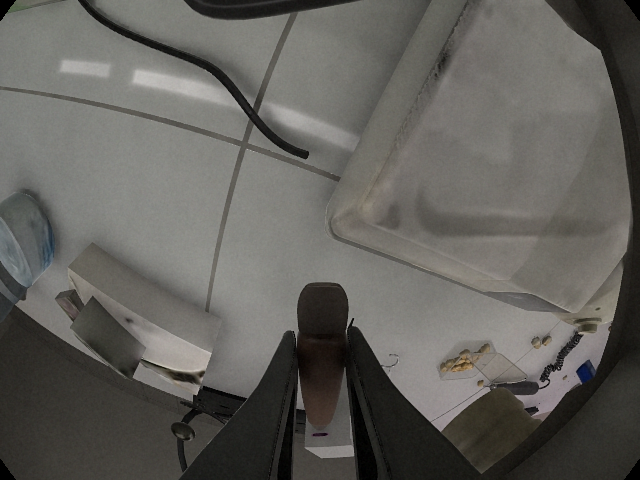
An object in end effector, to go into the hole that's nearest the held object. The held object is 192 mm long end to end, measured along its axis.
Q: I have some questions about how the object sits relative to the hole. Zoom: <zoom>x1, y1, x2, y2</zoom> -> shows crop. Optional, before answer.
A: <zoom>280, 370, 380, 470</zoom>
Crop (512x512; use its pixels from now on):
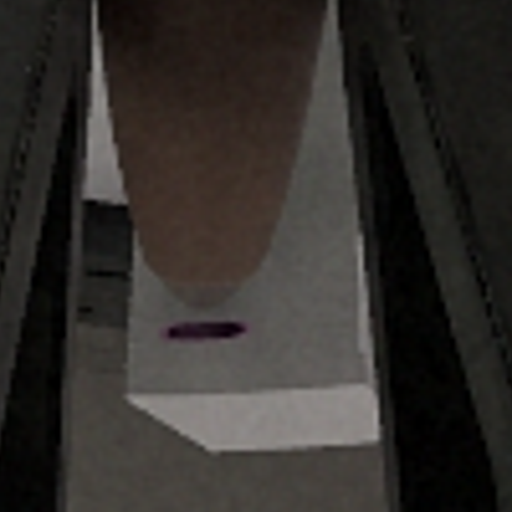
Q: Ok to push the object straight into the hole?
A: Not yet. Swing the object's tail end 17° left and 6° toward the top of the picture, pivoting on its leading end. Shift the object 1.0 mm left and 2.8 mm toward the bottom of the picture. Then slide it straight in.
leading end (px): [202, 308]
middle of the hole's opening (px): [205, 331]
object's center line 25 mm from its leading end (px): [203, 279]
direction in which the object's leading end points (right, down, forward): [-0.01, 0.78, 0.62]
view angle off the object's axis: 11°
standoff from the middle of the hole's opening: 5.1 mm
